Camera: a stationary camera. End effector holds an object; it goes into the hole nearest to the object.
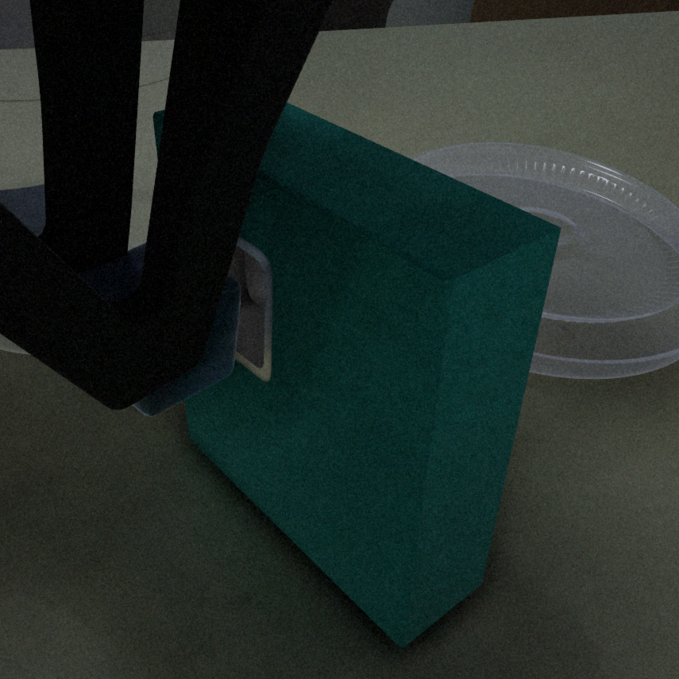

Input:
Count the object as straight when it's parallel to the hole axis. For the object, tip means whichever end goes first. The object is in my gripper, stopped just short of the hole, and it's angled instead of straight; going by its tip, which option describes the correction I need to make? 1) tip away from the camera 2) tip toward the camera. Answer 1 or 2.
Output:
2

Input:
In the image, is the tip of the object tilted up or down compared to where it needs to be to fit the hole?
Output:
up

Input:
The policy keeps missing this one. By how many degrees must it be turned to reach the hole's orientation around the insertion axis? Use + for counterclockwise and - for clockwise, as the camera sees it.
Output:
3.0°
